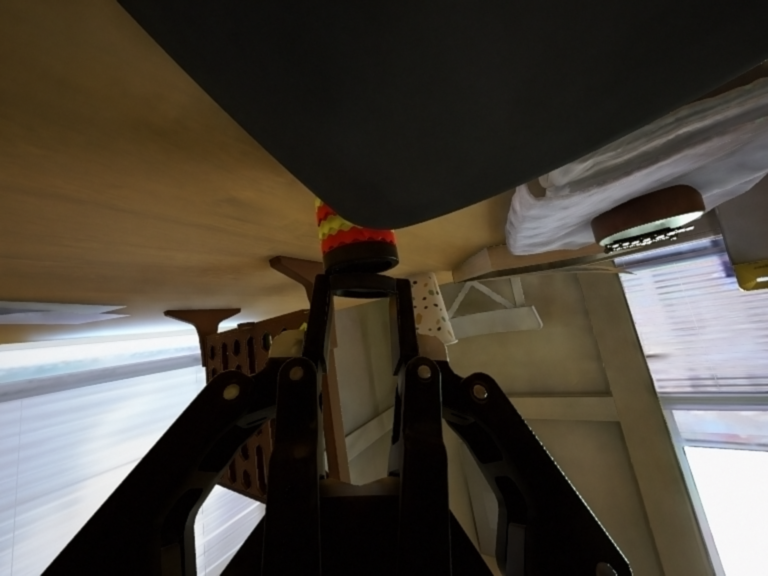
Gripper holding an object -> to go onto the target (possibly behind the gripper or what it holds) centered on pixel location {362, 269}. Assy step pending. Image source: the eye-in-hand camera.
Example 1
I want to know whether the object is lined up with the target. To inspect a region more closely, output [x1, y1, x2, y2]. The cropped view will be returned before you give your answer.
[300, 200, 420, 320]
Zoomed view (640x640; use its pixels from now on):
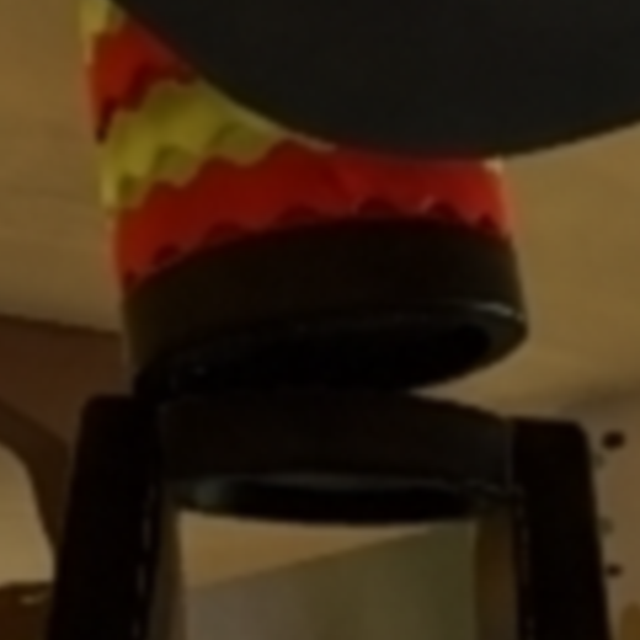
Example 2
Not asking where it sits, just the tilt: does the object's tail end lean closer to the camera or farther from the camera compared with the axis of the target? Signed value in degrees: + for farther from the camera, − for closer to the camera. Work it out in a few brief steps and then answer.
If it were straight, the object would be seen about 79° from end-on
It's seen about 78° from end-on
Its tail end leans 79 - 78 = 1° closer to the camera, so its leading end points farther from the camera
Final answer: -1
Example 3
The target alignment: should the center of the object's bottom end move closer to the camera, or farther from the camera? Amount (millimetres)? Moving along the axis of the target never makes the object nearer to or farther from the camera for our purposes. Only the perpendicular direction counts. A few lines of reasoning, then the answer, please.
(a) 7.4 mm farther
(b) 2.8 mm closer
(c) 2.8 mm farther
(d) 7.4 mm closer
Leading end at (335, 428), target at (333, 368)
Gap along the axis ≈ 3.4 mm
Pushed straight on, it lands at (329, 389)
Its miss has a component of 20.8 px farther from the camera
Scale that way ≈ 2.82 px/mm
Offset = 20.8 / 2.82 = 7.4 mm
Final answer: d
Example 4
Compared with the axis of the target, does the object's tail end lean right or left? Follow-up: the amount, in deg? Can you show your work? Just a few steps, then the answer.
Leading end at (335, 428)
10 mm back along its center line: (331, 545)
If it were straight, that would be at (353, 544)
The difference has a component of 22.1 px left
At about 12.01 px/mm, that's 22.1 / 12.01 = 1.8 mm
Its tail end leans asin(1.8 / 10) = 10° that way, so its leading end points right
Final answer: 10° left
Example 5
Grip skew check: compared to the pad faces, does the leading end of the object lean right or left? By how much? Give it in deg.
0°
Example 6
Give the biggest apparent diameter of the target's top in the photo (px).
403
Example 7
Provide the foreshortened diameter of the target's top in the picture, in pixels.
98
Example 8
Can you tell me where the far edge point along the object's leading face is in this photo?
(340, 460)
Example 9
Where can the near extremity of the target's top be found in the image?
(324, 312)
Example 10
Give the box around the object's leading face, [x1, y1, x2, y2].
[149, 385, 517, 461]
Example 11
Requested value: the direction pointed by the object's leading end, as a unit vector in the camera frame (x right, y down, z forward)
[0.02, -0.98, 0.17]
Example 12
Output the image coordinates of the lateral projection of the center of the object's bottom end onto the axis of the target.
(339, 409)
